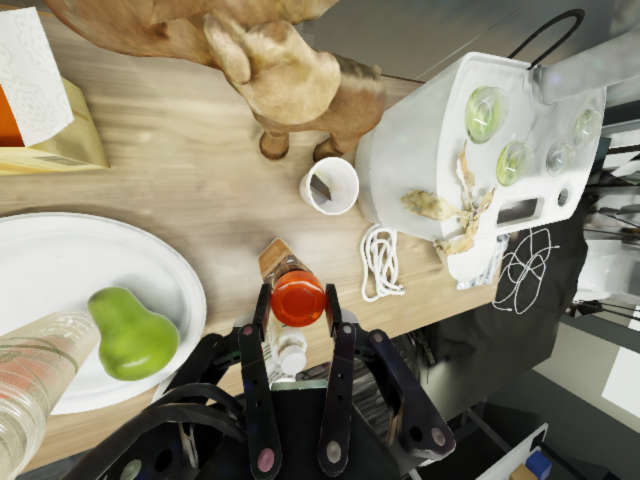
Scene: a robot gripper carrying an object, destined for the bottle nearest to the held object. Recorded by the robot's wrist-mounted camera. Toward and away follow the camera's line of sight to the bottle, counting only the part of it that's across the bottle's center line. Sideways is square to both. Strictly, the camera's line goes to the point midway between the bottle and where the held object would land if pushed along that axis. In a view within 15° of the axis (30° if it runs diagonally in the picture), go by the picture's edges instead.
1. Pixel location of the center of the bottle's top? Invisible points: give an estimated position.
(294, 287)
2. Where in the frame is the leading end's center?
(298, 294)
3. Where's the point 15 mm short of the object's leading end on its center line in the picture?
(298, 303)
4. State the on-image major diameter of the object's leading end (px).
51 px
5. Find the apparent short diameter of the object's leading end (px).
47 px
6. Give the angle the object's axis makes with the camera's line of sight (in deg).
28°
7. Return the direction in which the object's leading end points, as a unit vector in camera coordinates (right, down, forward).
[-0.13, -0.21, 0.97]
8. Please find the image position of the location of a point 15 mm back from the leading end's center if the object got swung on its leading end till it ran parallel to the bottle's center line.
(303, 303)
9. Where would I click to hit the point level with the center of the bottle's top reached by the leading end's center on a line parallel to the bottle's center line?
(295, 288)
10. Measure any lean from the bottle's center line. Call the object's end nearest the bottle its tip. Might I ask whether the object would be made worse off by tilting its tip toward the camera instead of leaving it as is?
No
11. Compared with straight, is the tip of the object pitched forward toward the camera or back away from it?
The tip is pitched back away from the camera.
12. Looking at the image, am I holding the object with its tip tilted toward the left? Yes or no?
No
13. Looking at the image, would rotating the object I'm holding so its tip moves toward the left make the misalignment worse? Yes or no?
No
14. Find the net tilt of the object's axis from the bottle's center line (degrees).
13°
